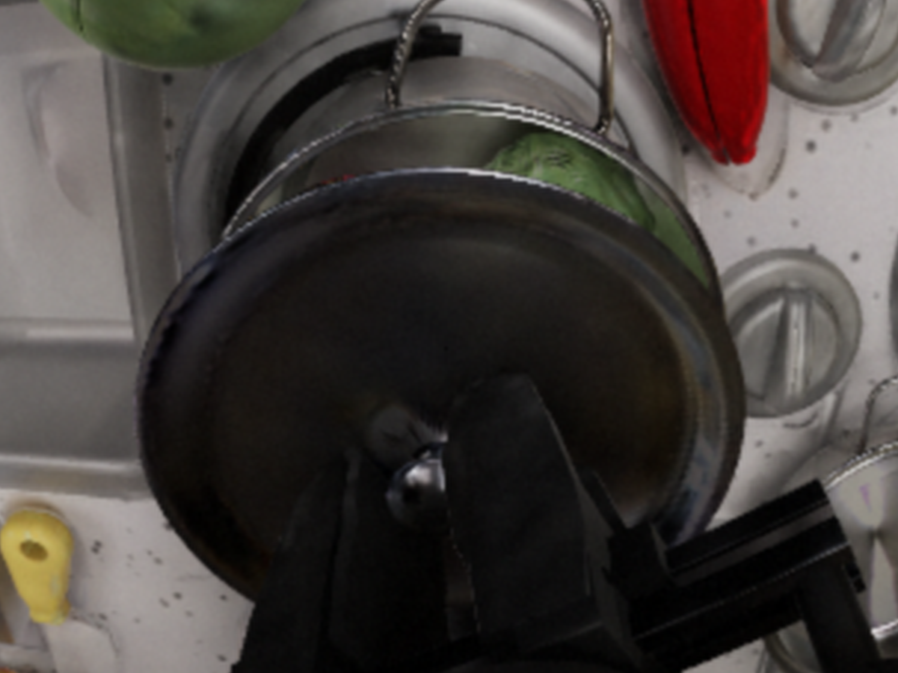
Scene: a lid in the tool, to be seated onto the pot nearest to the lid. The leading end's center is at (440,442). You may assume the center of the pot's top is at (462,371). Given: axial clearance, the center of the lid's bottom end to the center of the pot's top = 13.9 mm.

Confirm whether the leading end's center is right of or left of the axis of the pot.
Left
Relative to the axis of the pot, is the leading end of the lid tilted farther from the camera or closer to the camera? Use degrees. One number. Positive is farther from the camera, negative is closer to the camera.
-4
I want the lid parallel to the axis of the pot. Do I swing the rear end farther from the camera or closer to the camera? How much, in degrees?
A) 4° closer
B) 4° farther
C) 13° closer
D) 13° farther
A
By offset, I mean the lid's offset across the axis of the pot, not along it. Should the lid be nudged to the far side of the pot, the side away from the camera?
No
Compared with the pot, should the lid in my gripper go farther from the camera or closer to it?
It should go closer to the camera.
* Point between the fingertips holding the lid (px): (446,469)
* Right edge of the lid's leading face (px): (695,438)
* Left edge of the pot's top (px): (196,370)
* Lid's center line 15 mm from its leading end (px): (440,507)
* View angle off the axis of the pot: 30°
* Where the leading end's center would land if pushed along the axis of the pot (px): (441,397)
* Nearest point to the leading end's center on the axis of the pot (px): (463,415)
